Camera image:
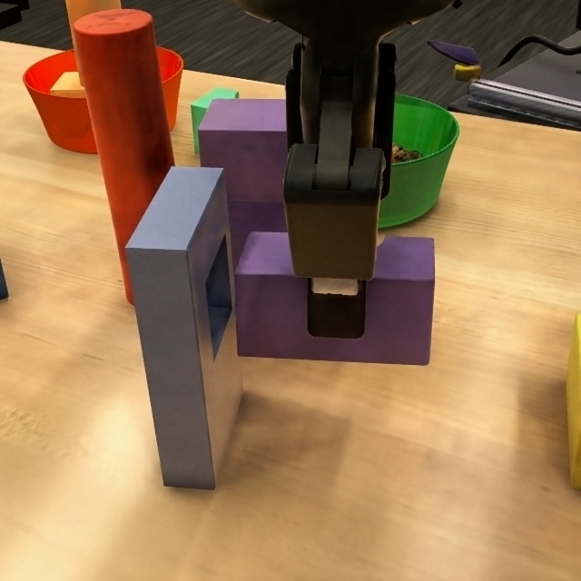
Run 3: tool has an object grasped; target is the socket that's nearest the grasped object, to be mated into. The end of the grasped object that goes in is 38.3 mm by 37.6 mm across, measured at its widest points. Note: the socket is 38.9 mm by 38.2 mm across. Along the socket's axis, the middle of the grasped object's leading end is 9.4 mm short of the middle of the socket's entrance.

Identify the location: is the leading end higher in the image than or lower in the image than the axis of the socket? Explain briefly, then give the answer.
Leading end at (242, 292), socket at (219, 296)
Gap along the axis ≈ 9.4 mm
Pushed straight in, it lands at (220, 291)
Its miss has a component of 5.1 px up in the image
Scale that way ≈ 2.45 px/mm
Offset = 5.1 / 2.45 = 2.1 mm
So: higher

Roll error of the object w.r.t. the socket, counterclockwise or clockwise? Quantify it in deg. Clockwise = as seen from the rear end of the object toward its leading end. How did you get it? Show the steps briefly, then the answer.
Across its leading end, its midline runs from (240, 250) to (244, 333)
Matched to the socket, that would run from (239, 252) to (245, 330)
So it's rolled about 5° clockwise
So: clockwise, 5°

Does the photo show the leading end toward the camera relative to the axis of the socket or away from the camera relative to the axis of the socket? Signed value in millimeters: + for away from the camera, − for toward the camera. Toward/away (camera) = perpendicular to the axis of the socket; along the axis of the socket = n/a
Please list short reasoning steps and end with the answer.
Leading end at (242, 292), socket at (219, 296)
Gap along the axis ≈ 9.4 mm
Pushed straight in, it lands at (220, 291)
Its miss has a component of 0.1 px away from the camera
Scale that way ≈ 0.53 px/mm
Offset = 0.1 / 0.53 = 0.2 mm
So: 0.2

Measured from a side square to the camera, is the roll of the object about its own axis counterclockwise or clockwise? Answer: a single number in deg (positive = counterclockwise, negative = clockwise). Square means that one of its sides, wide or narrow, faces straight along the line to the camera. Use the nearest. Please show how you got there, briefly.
Across its leading end, its midline runs from (240, 250) to (244, 333)
Square to the camera, that would run from (244, 246) to (240, 339)
So it's rolled about 29° counterclockwise
So: 29
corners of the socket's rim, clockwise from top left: (225, 232), (232, 309), (213, 363), (205, 282)
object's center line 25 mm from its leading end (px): (303, 295)
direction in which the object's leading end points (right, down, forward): [-0.99, -0.04, 0.12]
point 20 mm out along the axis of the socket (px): (268, 299)
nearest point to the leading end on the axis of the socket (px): (242, 298)
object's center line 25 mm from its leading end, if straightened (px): (303, 295)
